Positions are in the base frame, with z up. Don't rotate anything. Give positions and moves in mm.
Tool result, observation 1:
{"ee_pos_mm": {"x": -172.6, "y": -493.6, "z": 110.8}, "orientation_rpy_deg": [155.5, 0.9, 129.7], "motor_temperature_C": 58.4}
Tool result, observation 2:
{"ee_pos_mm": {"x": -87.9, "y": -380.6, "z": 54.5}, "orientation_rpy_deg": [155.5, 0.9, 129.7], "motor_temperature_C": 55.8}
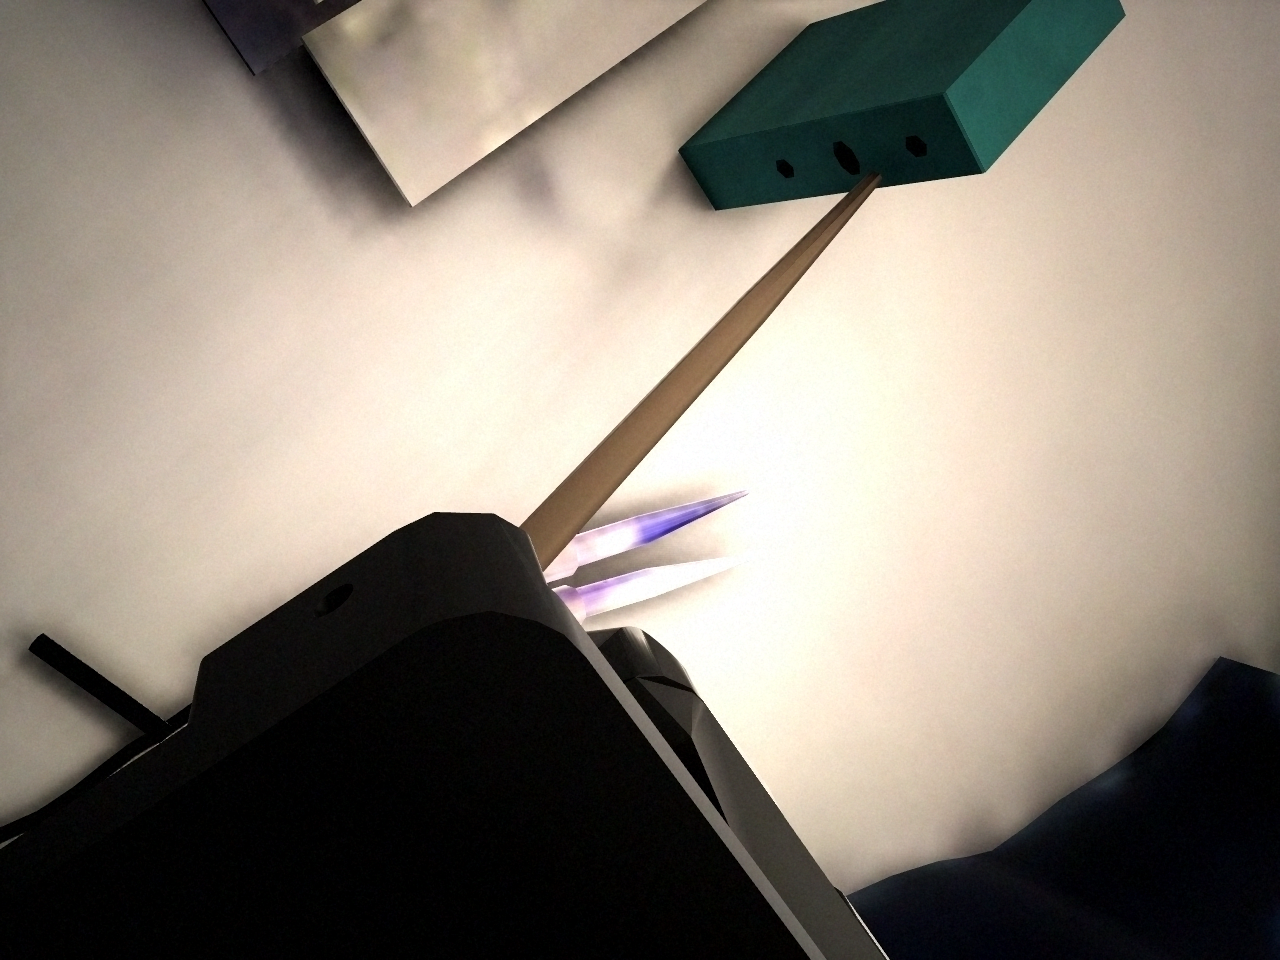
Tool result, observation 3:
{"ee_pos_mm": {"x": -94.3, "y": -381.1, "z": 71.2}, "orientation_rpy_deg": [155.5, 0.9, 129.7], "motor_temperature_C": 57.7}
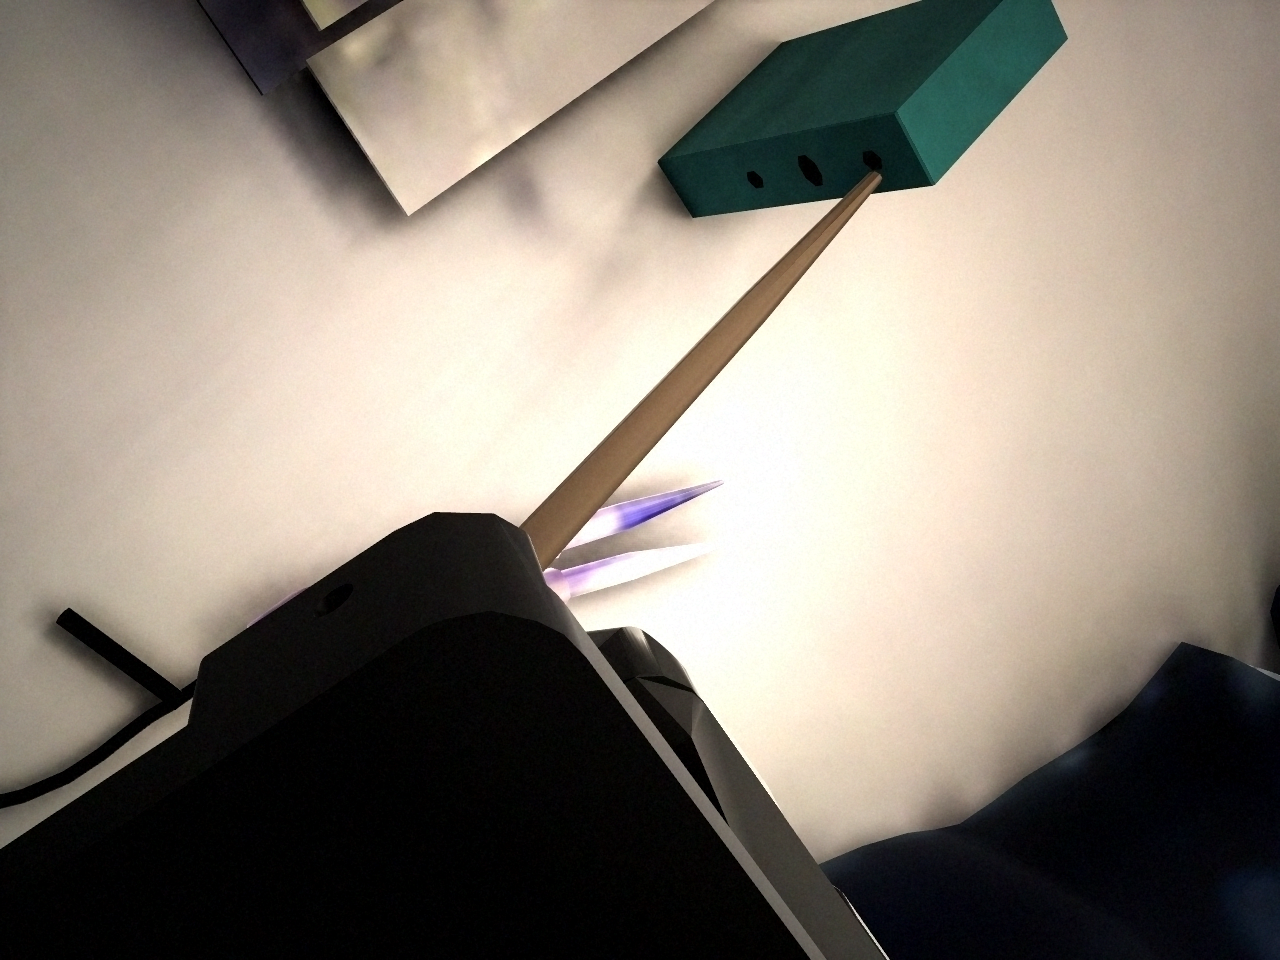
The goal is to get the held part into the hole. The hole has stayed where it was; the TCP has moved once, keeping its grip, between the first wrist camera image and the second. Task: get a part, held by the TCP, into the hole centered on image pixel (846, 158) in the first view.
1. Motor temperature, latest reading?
57.7 C

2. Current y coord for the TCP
-381.1 mm

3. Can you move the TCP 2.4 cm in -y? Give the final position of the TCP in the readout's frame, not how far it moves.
{"x": -94.3, "y": -405.1, "z": 71.2}

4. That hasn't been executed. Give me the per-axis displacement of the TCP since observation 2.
{"x": -6.4, "y": -0.5, "z": 16.7}
